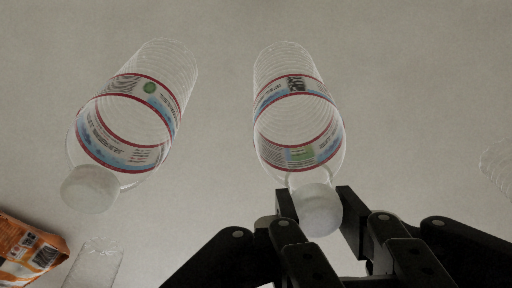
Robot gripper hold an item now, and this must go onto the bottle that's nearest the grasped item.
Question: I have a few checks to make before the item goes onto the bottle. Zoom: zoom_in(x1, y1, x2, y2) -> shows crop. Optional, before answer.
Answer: zoom_in(260, 150, 360, 250)
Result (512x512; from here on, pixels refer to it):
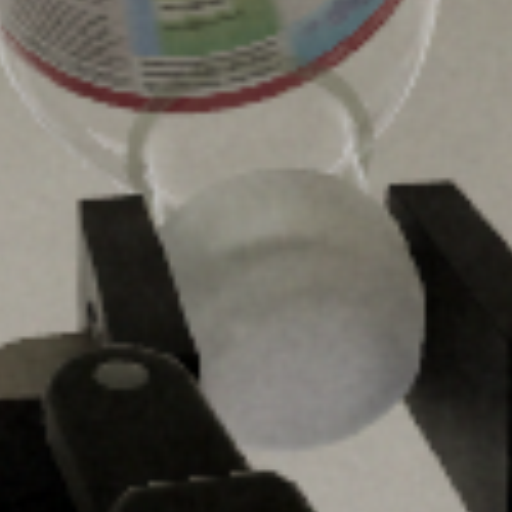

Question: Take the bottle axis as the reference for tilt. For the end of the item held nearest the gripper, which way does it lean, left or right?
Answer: right

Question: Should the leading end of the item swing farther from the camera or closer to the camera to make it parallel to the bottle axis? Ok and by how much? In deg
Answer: closer, 8 degrees

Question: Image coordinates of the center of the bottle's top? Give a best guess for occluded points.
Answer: (263, 217)

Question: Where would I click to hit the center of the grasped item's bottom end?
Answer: (270, 280)

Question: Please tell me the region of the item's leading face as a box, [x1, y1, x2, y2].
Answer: [134, 164, 406, 387]

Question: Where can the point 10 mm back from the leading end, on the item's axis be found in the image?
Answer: (290, 342)

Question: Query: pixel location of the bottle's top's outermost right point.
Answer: (369, 195)

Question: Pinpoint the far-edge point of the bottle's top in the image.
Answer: (280, 289)

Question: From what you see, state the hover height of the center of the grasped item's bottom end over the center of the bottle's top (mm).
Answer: 7 mm

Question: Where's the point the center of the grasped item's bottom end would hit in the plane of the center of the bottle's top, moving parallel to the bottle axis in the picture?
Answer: (259, 232)

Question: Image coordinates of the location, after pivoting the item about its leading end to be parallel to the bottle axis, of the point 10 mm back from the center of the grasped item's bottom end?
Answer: (287, 353)

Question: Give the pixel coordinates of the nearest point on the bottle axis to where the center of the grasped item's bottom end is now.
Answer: (275, 264)
